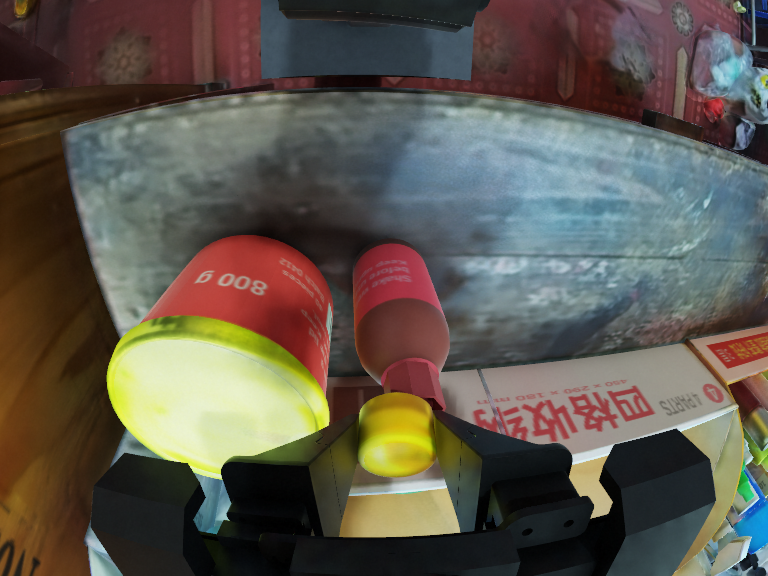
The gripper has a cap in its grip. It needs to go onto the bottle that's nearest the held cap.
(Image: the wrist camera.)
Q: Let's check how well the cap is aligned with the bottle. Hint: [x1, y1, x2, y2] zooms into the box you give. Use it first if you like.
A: [320, 300, 510, 490]
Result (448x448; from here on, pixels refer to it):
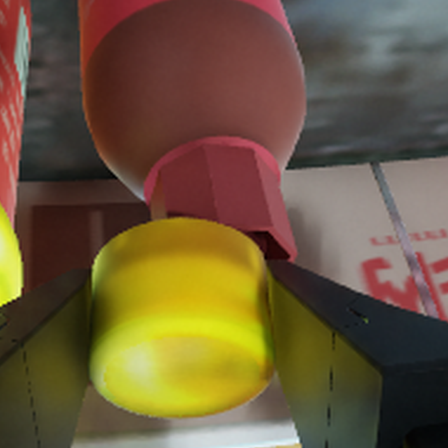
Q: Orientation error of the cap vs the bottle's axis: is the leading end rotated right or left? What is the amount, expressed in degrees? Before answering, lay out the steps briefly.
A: Leading end at (179, 267)
20 mm back along its center line: (181, 350)
If it were straight, that would be at (191, 349)
The difference has a component of 9.8 px left
At about 5.46 px/mm, that's 9.8 / 5.46 = 1.8 mm
Its rear end leans asin(1.8 / 20) = 5° that way, so its leading end points right
Answer: 5 deg right
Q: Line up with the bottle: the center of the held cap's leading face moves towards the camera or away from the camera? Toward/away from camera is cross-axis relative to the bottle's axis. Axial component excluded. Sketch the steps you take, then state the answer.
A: Leading end at (179, 267), bottle at (228, 268)
Gap along the axis ≈ 2.2 mm
Pushed straight on, it lands at (178, 259)
Its miss has a component of 17.4 px towards the camera
Scale that way ≈ 3.05 px/mm
Offset = 17.4 / 3.05 = 5.7 mm
Answer: away
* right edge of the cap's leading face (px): (262, 258)
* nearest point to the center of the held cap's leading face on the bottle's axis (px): (230, 276)
